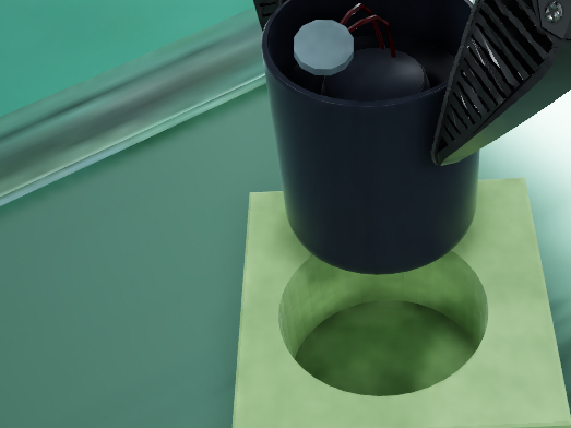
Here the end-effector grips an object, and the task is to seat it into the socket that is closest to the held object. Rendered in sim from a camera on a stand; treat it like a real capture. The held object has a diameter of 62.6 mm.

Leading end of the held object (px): [380, 205]
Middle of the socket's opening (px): [382, 308]
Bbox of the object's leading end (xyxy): [287, 143, 474, 276]
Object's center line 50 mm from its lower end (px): [375, 86]
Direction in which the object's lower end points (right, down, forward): [0.07, 0.66, 0.75]
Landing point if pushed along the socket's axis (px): [381, 211]
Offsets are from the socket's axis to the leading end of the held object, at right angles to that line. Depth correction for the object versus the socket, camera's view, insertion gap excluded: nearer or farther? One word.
nearer
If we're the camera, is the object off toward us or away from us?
away from us
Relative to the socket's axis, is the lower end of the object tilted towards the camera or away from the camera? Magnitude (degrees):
0°
